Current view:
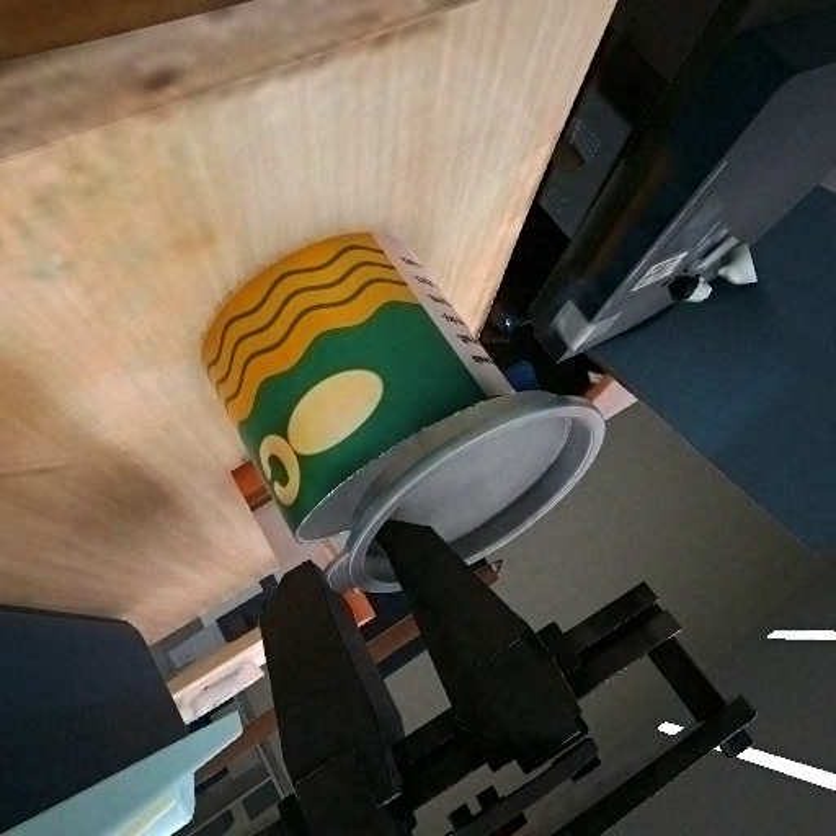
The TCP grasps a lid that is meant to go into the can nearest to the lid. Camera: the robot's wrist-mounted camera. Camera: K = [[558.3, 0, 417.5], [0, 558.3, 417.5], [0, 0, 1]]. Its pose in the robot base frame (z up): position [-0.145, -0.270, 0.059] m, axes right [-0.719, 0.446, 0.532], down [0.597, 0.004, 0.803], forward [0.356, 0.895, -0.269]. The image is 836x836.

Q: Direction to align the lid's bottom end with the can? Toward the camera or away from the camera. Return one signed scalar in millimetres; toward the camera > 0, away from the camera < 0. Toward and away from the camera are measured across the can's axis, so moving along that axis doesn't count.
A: -5.8
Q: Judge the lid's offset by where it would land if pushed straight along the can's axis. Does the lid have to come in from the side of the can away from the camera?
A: No
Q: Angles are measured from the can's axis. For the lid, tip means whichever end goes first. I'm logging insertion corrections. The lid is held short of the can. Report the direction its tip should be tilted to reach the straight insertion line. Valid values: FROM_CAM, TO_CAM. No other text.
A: TO_CAM
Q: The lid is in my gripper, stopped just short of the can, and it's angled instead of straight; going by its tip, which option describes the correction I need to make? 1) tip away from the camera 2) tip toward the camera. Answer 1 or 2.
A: 2
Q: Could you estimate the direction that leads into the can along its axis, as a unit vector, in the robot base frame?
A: [0.00, 0.00, -1.00]
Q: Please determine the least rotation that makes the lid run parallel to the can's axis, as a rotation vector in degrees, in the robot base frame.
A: [-14, 6, 0]
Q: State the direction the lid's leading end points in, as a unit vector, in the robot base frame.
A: [0.10, 0.24, -0.97]
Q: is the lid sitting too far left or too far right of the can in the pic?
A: too far right
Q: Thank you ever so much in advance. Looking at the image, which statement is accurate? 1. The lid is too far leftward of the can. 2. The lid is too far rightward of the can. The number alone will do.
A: 2
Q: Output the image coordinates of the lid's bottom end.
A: [463, 479]
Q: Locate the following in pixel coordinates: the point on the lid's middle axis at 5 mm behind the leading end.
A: [474, 496]
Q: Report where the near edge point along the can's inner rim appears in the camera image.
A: [390, 449]
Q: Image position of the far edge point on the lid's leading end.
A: [483, 515]
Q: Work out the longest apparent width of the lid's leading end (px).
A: 252 px
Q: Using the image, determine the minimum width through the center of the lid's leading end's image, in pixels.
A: 100 px
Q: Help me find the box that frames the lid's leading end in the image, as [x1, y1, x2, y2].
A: [349, 389, 566, 552]
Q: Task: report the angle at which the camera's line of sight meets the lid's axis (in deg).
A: 67°
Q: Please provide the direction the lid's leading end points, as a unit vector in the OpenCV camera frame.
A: [-0.47, -0.72, 0.51]
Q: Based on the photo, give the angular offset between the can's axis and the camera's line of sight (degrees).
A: 79°
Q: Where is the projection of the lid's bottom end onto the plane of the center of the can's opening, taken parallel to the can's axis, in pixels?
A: [442, 447]
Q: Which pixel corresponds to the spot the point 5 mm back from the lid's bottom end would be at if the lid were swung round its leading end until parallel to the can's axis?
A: [475, 497]
